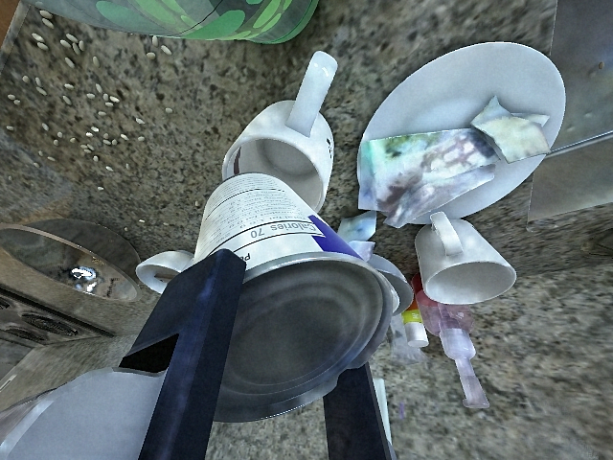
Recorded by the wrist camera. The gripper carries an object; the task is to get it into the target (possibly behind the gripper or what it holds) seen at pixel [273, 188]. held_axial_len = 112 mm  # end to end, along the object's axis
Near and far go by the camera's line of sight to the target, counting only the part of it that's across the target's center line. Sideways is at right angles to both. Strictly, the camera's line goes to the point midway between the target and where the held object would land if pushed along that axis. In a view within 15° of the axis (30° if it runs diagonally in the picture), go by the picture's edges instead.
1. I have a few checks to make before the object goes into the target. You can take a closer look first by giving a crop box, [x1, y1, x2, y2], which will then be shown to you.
[70, 90, 380, 400]
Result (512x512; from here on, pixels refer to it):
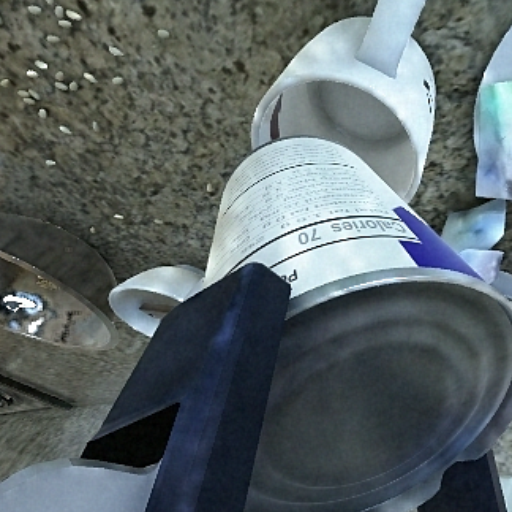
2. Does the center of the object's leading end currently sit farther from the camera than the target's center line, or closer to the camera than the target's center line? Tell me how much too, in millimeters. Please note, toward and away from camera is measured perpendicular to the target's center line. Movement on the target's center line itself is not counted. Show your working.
Leading end at (306, 215), target at (335, 163)
Gap along the axis ≈ 28.2 mm
Pushed straight in, it lands at (322, 181)
Its miss has a component of 21.9 px farther from the camera
Scale that way ≈ 1.53 px/mm
Offset = 21.9 / 1.53 = 14.3 mm
So: Farther, 14.3 mm
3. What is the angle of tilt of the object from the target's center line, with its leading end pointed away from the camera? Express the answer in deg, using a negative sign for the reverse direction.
26
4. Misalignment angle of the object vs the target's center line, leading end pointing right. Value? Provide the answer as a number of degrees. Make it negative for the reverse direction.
-16
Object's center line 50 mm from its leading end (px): (324, 270)
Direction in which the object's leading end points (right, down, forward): [-0.33, -0.43, 0.84]
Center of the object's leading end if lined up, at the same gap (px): (320, 196)
